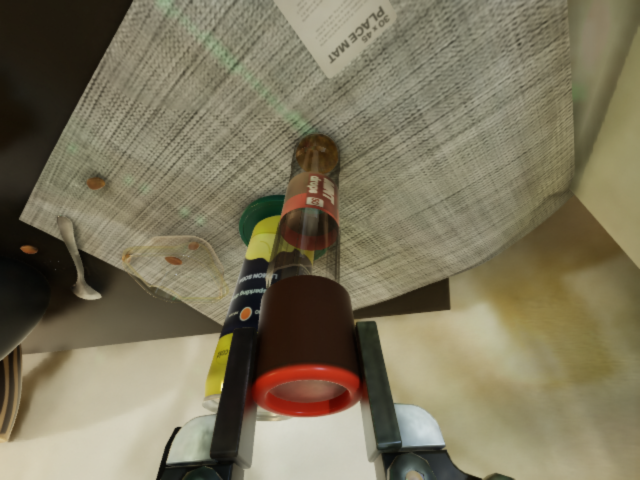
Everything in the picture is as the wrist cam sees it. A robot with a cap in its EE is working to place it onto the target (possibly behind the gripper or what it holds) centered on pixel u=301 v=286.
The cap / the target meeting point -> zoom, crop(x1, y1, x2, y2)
crop(170, 180, 400, 410)
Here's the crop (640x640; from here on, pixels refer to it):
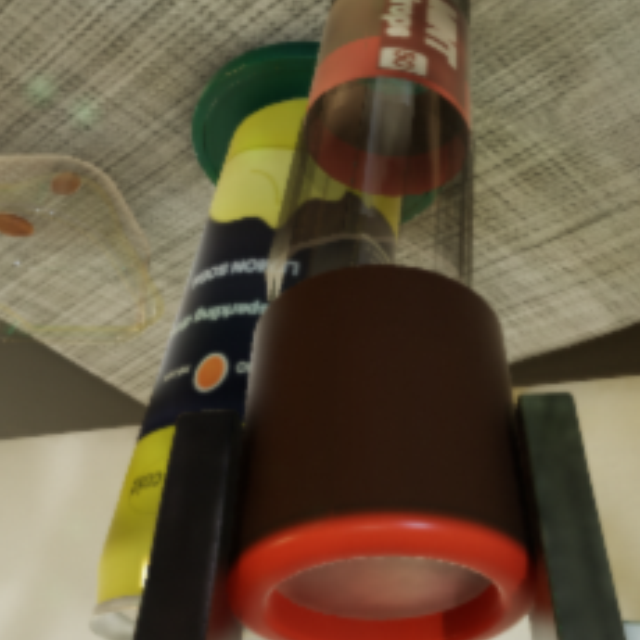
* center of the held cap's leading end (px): (379, 347)
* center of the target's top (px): (367, 297)
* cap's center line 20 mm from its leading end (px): (379, 469)
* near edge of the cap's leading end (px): (389, 262)
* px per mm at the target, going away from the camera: 3.5
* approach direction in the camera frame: [0.06, -0.73, 0.68]
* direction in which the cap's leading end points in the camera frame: [-0.03, -0.65, 0.76]
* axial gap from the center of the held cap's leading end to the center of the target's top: 8 mm
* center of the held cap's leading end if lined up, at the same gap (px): (361, 340)
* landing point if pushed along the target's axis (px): (384, 304)
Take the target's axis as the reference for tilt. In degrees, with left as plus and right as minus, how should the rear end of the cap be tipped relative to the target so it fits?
+4.9°
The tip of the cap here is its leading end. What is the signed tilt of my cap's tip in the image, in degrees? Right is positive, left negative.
-4.9°
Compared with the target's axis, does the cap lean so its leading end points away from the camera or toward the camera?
away
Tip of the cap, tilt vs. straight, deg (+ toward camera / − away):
-7.2°
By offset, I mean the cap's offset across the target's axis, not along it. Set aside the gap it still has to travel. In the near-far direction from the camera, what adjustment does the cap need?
Move it nearer the camera.
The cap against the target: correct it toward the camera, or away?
toward the camera
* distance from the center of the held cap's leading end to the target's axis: 3 mm
